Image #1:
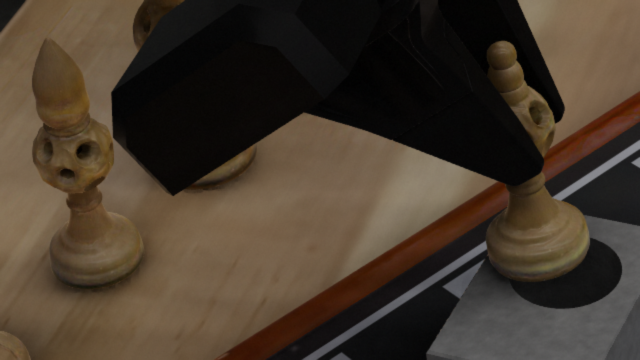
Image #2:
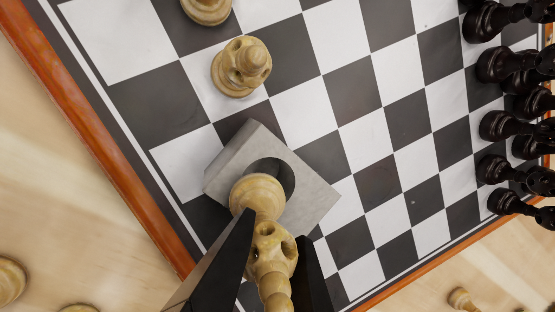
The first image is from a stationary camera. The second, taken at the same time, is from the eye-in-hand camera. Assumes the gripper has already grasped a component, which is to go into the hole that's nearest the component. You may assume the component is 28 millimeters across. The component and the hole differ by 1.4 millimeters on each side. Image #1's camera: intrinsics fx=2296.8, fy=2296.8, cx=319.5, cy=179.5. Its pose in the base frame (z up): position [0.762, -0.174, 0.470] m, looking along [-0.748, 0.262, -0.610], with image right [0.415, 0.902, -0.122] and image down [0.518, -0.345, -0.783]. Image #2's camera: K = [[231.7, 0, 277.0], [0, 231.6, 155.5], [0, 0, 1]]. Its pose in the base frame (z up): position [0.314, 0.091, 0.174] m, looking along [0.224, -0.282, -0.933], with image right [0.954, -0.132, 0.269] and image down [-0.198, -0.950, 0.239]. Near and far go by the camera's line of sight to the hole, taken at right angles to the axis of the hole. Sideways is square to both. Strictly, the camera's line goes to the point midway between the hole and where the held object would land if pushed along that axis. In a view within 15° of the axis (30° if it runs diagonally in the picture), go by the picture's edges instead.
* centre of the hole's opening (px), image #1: [565, 271]
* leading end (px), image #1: [540, 253]
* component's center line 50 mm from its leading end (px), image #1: [509, 99]
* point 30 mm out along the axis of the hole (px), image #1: [558, 185]
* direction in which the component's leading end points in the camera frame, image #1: [0.22, 0.82, 0.52]
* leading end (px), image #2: [256, 195]
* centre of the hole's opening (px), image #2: [268, 184]
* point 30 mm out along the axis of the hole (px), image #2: [284, 210]
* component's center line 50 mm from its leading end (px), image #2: [268, 269]
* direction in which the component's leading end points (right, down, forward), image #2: [-0.15, -0.31, 0.94]
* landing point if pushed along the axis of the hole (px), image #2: [256, 193]
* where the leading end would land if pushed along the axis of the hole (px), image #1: [541, 261]
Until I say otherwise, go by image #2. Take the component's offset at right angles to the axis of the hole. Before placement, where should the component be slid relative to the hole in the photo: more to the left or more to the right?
It should be slid more to the right.
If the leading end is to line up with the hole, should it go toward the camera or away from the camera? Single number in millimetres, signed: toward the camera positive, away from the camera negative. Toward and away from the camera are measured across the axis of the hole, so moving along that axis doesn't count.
1.0
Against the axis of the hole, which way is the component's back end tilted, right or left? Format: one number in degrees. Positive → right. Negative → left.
-8
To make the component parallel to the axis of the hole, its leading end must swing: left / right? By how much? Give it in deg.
left, 8°
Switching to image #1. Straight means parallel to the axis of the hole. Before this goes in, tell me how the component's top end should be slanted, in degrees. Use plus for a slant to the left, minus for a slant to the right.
-6°
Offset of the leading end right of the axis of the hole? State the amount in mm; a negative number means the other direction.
-6.3
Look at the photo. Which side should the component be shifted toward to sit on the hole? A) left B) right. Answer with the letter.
B
